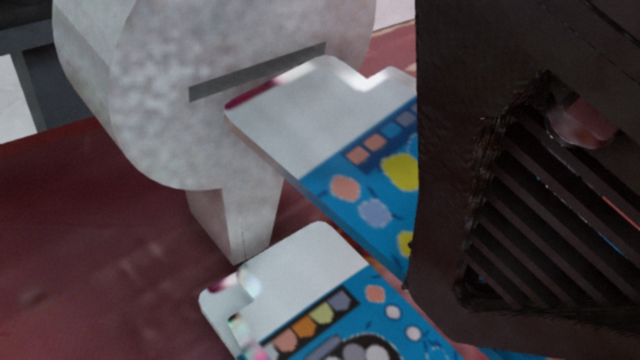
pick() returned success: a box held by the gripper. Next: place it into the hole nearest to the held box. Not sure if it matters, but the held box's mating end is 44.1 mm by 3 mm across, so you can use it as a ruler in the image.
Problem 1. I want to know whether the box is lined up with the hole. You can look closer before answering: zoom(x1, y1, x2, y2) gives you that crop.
zoom(140, 0, 500, 360)
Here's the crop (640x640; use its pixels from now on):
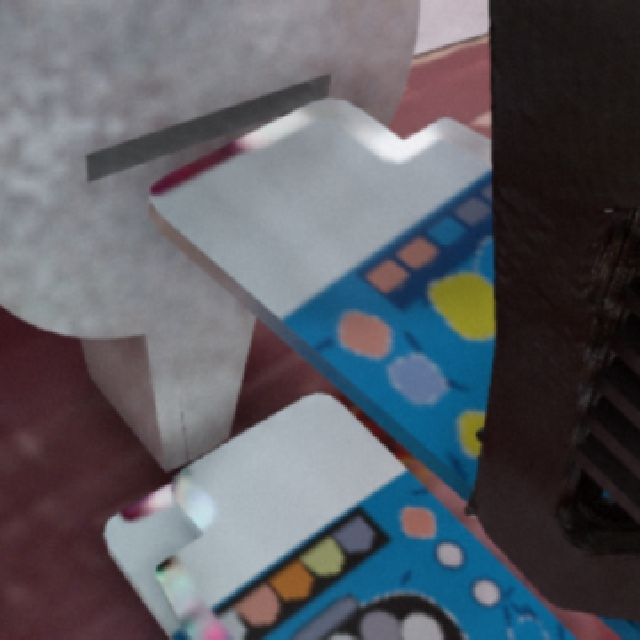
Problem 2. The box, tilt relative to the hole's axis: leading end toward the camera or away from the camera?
toward
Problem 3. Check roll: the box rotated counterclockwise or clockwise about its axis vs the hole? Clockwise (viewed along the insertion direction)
clockwise
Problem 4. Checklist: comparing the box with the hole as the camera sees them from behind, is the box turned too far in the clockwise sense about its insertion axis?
Yes
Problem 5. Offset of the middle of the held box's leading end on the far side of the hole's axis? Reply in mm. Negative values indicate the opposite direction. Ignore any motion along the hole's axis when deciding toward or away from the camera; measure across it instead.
0
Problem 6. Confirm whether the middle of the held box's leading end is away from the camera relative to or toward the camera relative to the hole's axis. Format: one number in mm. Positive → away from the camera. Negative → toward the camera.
0
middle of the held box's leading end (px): [240, 143]
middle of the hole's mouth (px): [218, 124]
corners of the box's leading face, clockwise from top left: [142, 186], [326, 93], [322, 107], [140, 202]
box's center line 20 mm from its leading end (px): [336, 219]
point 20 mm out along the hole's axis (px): [296, 193]
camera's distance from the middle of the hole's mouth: 15.1 cm
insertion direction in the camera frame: [-0.63, -0.61, 0.48]
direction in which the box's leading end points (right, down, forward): [-0.73, -0.62, 0.29]
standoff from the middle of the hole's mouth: 6 mm
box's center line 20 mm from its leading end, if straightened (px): [322, 216]
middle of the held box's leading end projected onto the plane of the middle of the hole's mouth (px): [217, 122]
